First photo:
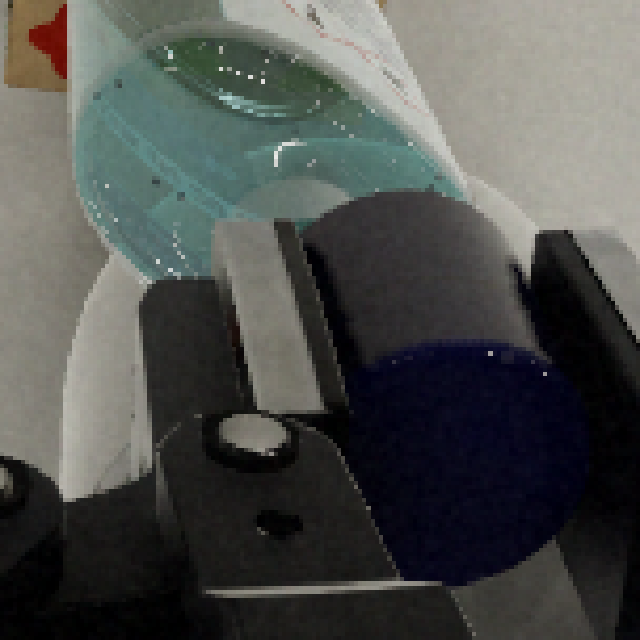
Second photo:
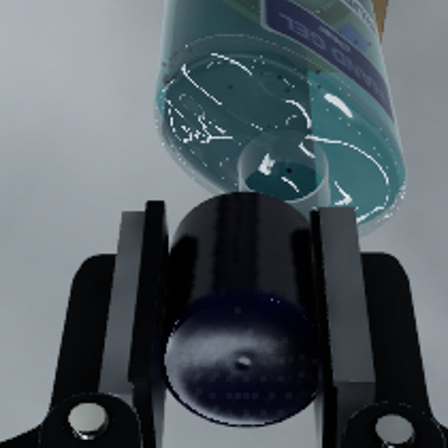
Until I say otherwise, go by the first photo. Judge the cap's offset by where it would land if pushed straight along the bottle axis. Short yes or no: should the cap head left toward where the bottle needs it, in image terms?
Yes
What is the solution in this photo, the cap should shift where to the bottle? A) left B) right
A
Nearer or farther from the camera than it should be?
nearer
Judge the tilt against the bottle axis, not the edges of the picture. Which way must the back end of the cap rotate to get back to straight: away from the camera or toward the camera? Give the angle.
Toward the camera, 4.0°
